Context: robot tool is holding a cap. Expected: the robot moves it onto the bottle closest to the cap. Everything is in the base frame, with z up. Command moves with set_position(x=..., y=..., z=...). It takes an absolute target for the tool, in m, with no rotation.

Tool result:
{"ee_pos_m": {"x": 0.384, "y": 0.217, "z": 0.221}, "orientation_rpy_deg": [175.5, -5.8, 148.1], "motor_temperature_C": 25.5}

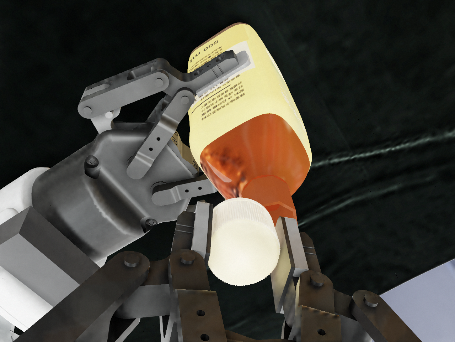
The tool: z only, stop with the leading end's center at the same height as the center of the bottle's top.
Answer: set_position(x=0.384, y=0.217, z=0.216)
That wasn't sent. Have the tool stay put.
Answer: set_position(x=0.384, y=0.217, z=0.221)
